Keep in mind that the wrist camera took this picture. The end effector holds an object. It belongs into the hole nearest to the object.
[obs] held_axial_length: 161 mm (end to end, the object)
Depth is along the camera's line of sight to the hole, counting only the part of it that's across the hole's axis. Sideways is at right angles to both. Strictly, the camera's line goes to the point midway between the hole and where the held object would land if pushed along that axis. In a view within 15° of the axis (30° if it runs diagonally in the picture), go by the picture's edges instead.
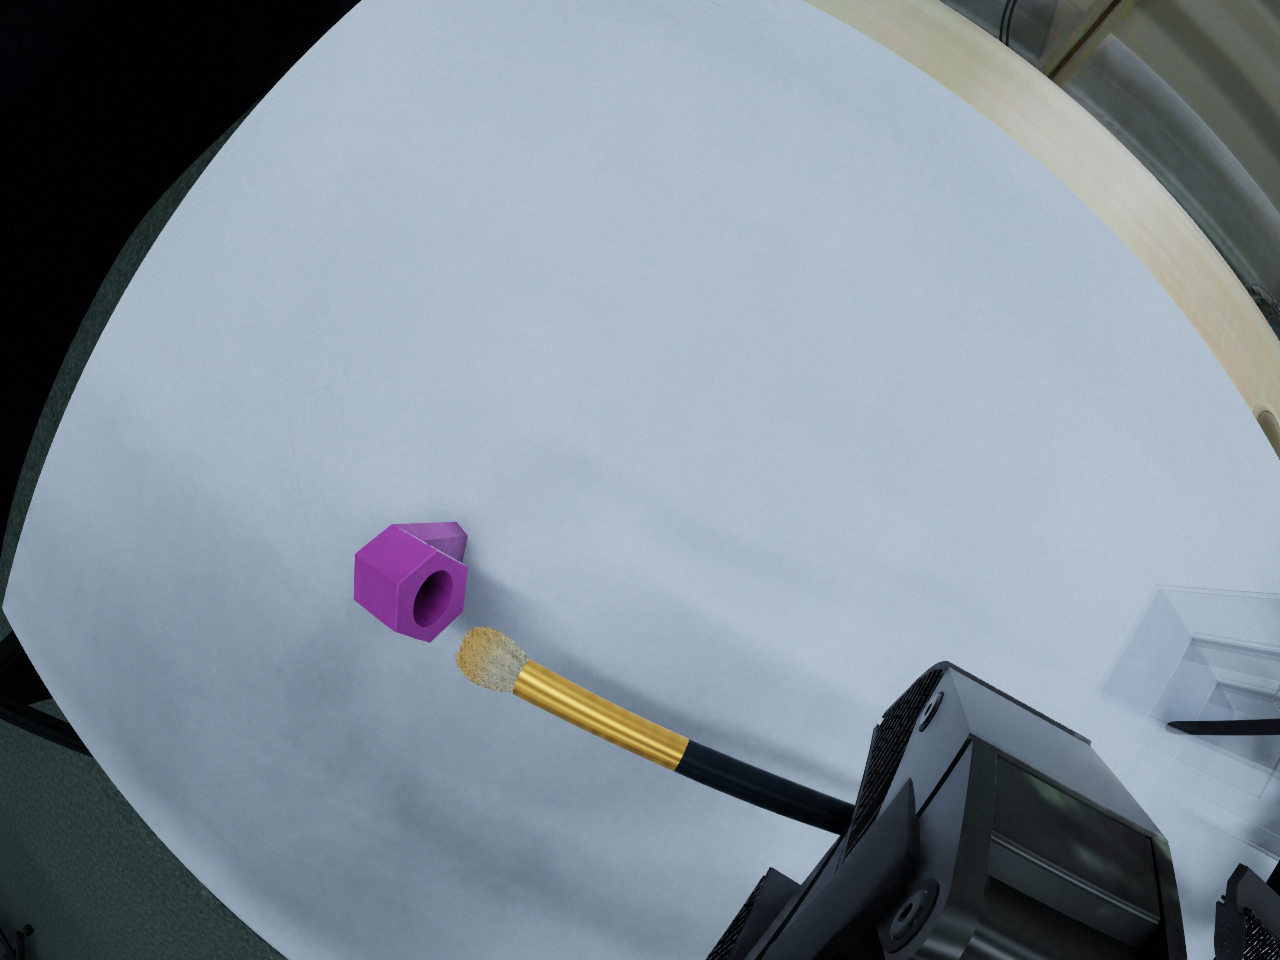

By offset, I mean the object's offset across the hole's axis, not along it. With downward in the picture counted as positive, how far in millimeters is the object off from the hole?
+5 mm
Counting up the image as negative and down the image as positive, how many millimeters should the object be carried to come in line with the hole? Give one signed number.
-5 mm
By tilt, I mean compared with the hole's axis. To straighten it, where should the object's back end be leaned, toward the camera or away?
It should be leaned toward the camera.
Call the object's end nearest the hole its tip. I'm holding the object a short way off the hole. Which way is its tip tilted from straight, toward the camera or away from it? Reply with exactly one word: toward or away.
toward
